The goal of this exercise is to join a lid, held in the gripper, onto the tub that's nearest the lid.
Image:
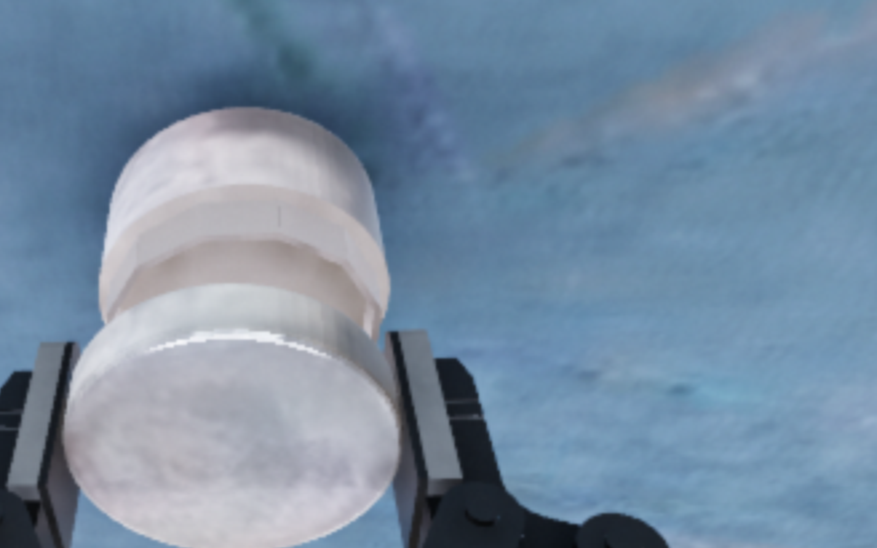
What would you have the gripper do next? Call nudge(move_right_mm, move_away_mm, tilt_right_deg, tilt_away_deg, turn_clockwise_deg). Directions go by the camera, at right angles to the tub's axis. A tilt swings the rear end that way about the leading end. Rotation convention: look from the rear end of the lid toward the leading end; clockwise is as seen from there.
nudge(2.3, -3.1, 0, 3, 0)
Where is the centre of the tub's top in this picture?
(242, 338)
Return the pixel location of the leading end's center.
(230, 405)
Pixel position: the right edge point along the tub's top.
(383, 336)
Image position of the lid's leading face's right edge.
(394, 404)
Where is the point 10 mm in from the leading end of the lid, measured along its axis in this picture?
(230, 446)
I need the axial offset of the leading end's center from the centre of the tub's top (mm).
13.9 mm
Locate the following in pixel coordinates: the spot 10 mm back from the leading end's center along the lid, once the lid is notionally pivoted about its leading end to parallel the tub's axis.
(230, 448)
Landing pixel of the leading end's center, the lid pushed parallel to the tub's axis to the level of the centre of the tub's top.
(230, 349)
